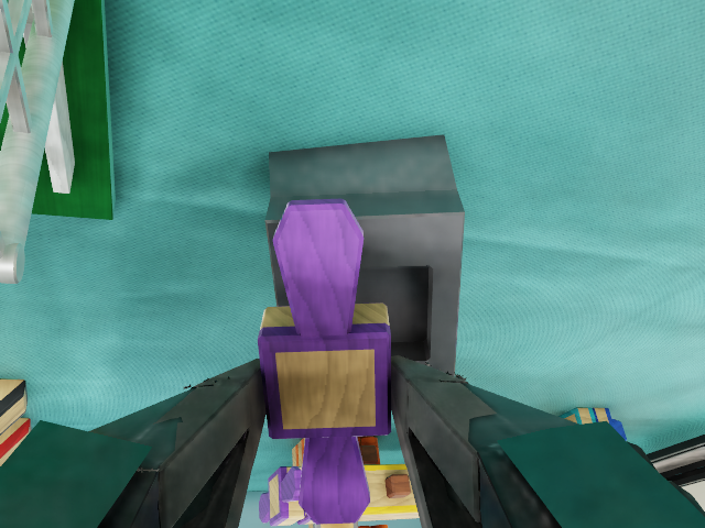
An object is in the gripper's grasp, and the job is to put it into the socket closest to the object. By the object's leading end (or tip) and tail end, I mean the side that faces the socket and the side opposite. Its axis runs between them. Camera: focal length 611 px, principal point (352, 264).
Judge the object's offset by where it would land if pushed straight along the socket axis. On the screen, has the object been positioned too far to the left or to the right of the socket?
It has been positioned too far to the left.
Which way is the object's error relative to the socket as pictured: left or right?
Left
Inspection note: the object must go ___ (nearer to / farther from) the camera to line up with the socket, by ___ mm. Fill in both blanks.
Farther from, 1.9 mm
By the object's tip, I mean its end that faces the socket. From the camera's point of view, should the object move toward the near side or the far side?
Toward the far side.
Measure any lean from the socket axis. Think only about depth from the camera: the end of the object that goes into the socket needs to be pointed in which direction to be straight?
Toward the camera
